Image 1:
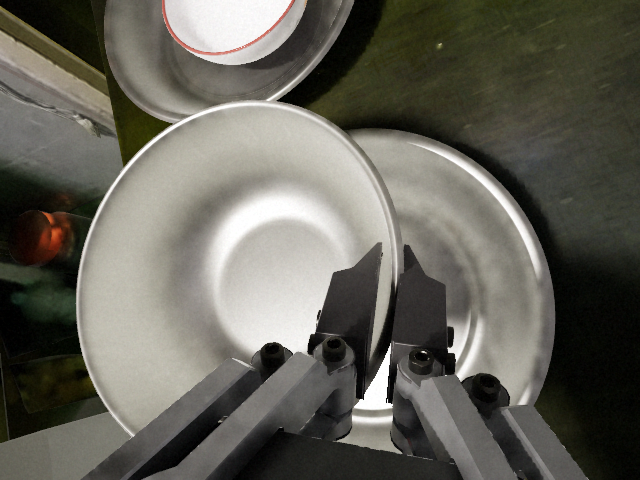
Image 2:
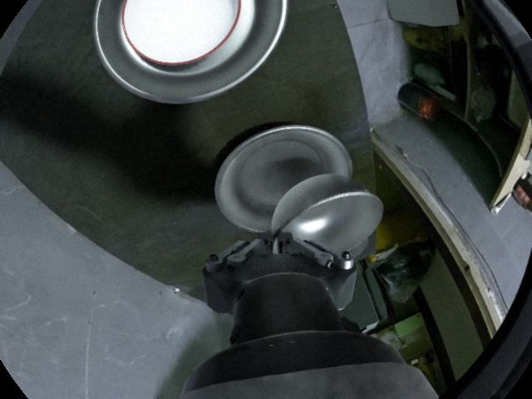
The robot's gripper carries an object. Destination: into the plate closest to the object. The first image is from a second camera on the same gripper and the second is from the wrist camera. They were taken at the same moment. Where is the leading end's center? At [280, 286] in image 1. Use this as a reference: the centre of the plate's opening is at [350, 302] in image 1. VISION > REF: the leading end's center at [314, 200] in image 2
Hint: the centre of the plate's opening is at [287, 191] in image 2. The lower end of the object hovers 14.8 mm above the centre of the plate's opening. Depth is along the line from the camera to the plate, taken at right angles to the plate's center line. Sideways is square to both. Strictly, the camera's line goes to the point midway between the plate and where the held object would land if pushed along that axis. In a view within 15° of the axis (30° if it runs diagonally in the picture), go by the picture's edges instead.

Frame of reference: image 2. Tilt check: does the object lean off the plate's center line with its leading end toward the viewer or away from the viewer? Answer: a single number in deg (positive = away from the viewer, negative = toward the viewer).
-3
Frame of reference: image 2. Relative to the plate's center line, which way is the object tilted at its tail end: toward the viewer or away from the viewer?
away
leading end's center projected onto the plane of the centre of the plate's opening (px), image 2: [310, 191]
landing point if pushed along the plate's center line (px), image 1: [292, 287]
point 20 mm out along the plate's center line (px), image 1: [337, 301]
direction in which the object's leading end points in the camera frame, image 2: [-0.19, -0.72, 0.66]
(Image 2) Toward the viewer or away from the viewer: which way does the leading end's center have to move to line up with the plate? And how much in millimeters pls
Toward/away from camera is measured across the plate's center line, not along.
toward, 14 mm
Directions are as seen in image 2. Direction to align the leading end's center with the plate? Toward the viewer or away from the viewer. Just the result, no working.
toward
